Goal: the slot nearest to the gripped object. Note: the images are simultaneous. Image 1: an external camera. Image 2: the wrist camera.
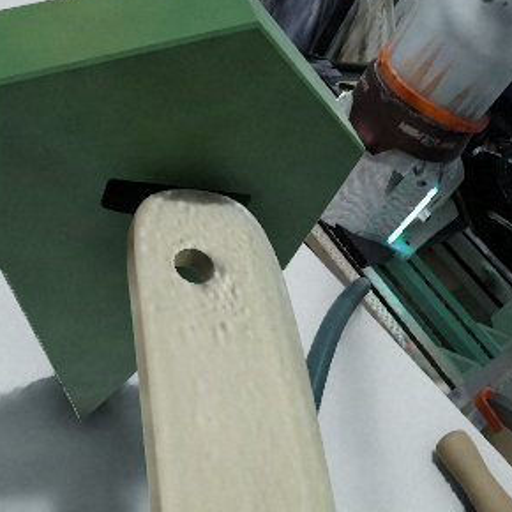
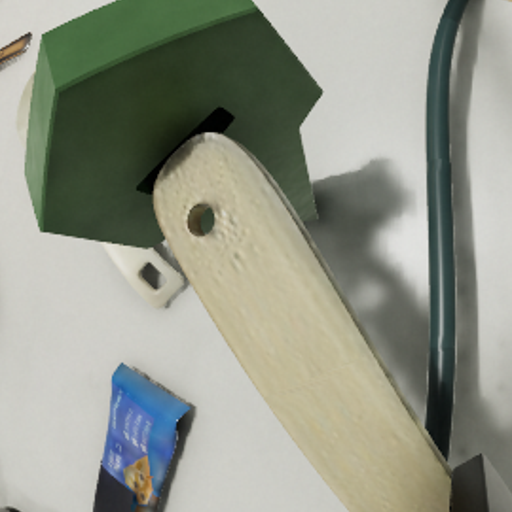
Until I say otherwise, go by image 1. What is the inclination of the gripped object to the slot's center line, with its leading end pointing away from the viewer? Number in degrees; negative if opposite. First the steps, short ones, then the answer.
If it were straight, the gripped object would be seen about 47° from end-on
It's seen about 52° from end-on
Its back end leans 52 - 47 = 5° away from the viewer, so its leading end points toward the viewer
Final answer: -5

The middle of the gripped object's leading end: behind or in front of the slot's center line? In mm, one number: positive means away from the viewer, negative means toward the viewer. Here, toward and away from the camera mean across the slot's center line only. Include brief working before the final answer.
Image 1: leading end at [194, 197], slot at [178, 203]
Image 2: leading end at [183, 150], slot at [185, 153]
Let g be the gap along the axis, d the offset away from image 1's camera, and s the offset to the right in image 1
s ≈ 3.1 mm
In image 1 it looks -0.4 mm out along the axis: 0.74 g + 0.68 d - 0.01 s = -0.4
In image 2 it looks 0.0 mm across the axis (right is positive): 0.77 d + 0.63 s = 0.0
Solving: g = 1.8 mm, d = -2.5 mm
Final answer: -2.5

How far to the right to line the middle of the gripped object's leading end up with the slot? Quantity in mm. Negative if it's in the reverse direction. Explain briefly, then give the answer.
Leading end at [194, 197], slot at [178, 203]
Gap along the axis ≈ 2.0 mm
Pushed straight in, it lands at [191, 190]
Its miss has a component of 16.0 px to the right
Scale that way ≈ 5.09 px/mm
Offset = 16.0 / 5.09 = 3.1 mm
Final answer: -3.1
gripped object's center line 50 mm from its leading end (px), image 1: [239, 461]
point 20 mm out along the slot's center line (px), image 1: [199, 283]
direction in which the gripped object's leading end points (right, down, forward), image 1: [-0.23, -0.81, 0.55]
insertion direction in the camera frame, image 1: [-0.31, -0.74, 0.59]
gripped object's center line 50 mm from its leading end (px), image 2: [297, 336]
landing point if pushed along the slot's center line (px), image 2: [180, 145]

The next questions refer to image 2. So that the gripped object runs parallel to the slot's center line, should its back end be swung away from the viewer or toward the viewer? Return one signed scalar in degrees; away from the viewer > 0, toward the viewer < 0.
-6

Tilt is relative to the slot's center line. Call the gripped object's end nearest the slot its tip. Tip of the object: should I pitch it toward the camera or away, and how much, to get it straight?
Away, 6°
